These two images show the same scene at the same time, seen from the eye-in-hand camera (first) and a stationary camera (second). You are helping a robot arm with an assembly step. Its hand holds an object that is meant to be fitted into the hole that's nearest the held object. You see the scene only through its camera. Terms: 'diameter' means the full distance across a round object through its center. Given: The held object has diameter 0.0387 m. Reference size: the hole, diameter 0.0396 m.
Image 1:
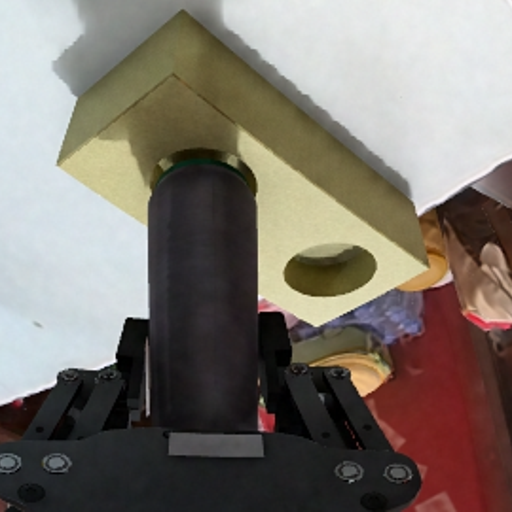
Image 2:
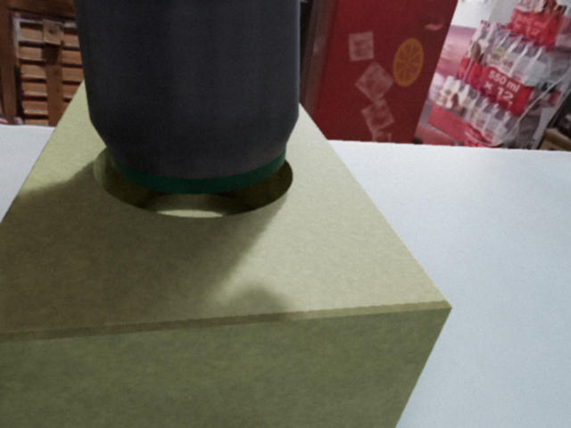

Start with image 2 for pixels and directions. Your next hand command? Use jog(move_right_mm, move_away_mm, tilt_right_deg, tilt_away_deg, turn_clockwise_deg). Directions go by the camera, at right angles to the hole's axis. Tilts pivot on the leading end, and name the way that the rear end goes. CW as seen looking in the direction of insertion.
jog(-0.6, -0.4, 5, 0, 0)
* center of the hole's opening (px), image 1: [203, 187]
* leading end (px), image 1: [202, 193]
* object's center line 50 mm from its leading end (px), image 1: [203, 301]
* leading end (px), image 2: [201, 150]
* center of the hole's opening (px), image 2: [198, 164]
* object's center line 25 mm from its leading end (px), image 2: [192, 17]
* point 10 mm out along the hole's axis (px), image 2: [199, 118]
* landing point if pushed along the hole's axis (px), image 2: [201, 163]
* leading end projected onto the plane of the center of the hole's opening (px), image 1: [202, 188]
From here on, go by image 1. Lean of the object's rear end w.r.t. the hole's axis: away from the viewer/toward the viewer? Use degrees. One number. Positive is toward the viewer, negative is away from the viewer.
4
